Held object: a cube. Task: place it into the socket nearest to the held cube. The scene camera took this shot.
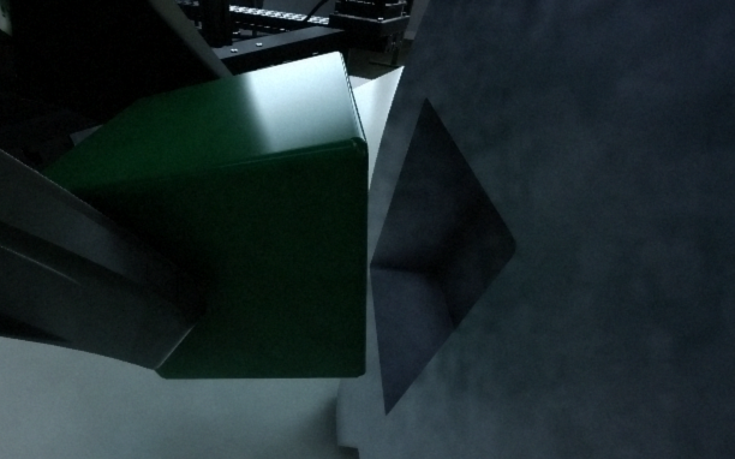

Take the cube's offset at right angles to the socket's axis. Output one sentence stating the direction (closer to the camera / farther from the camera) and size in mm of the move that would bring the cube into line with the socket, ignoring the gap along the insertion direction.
Move it 5.3 mm farther from the camera.
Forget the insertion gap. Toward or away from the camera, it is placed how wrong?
Too much toward the camera
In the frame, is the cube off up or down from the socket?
up
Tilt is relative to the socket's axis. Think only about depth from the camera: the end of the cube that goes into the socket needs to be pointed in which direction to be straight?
Away from the camera
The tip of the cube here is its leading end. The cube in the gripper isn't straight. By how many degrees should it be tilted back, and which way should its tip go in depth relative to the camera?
5.7°, tip away from the camera
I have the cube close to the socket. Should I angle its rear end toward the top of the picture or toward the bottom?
Top
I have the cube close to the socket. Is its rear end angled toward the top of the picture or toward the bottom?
Bottom
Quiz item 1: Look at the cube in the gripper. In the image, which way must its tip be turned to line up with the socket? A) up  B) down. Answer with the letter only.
B
